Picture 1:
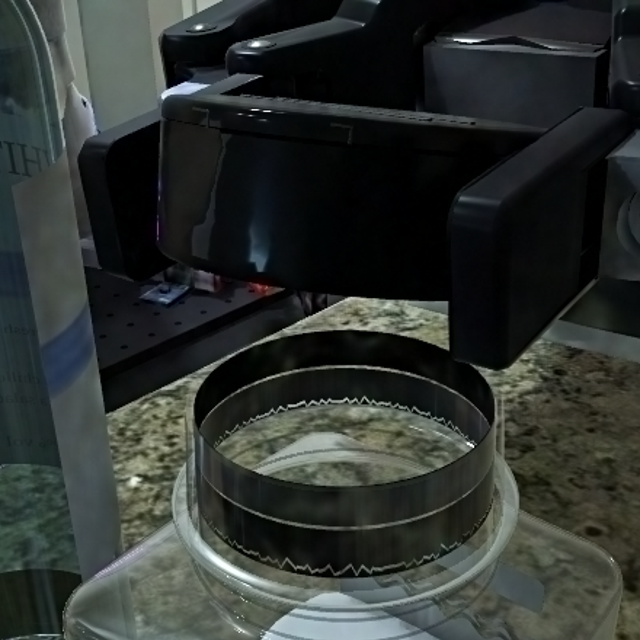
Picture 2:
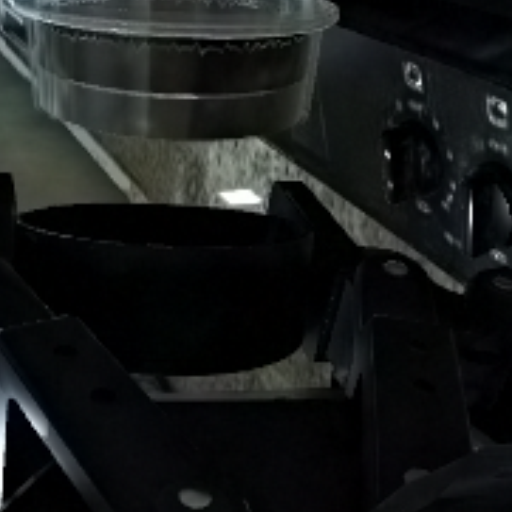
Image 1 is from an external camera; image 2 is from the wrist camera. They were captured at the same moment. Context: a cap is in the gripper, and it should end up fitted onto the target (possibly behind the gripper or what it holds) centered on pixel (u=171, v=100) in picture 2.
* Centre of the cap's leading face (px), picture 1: [346, 259]
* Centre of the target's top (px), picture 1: [343, 398]
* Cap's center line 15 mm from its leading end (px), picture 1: [357, 152]
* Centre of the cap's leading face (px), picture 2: [162, 221]
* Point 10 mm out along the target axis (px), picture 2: [168, 154]
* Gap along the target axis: 21.9 mm
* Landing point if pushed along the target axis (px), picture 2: [169, 103]
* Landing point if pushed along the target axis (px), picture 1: [347, 390]

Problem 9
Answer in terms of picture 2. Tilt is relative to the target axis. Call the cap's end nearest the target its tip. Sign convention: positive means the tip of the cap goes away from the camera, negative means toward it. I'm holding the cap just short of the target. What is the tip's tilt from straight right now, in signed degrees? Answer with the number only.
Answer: 15

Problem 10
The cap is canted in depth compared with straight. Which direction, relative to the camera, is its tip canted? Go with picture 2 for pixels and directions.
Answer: Away from the camera

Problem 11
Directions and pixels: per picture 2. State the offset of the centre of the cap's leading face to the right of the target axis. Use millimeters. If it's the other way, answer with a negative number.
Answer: -0.3

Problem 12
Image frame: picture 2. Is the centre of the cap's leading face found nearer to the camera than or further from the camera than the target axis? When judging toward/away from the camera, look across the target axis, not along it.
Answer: Nearer

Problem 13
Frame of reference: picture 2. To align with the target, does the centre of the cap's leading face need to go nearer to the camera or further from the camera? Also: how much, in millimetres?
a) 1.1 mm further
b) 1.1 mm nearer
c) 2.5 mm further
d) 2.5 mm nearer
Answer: c

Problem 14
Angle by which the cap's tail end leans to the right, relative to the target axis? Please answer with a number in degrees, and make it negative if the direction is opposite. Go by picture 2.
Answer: 1
